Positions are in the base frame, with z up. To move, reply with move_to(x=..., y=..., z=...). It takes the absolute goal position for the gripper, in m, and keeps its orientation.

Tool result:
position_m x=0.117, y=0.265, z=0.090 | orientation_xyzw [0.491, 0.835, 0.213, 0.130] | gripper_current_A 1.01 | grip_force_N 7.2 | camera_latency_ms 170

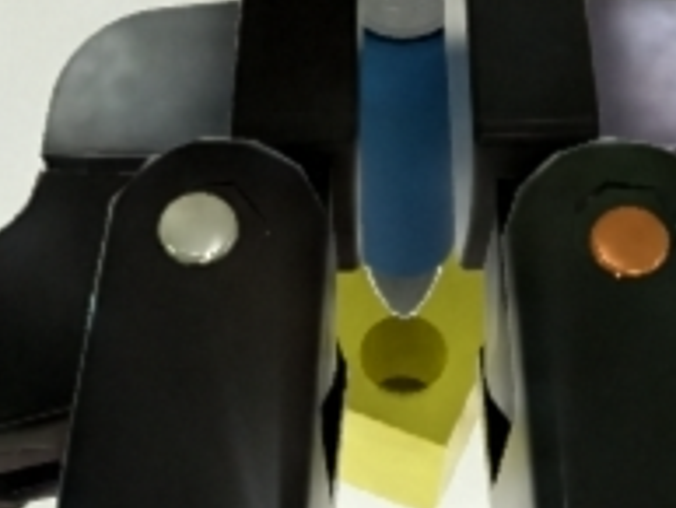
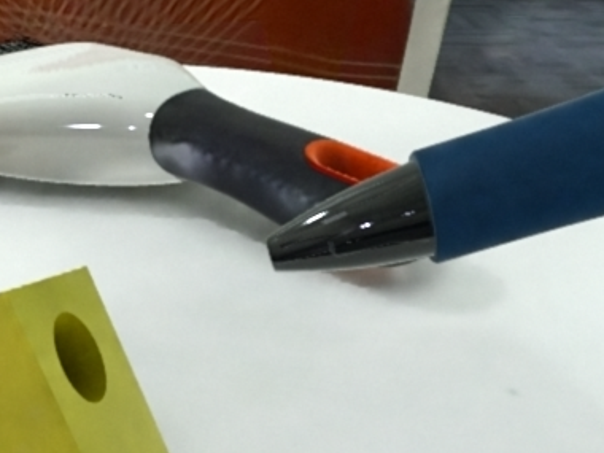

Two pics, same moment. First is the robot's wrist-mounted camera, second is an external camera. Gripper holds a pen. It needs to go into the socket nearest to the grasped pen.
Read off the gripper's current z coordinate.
0.090
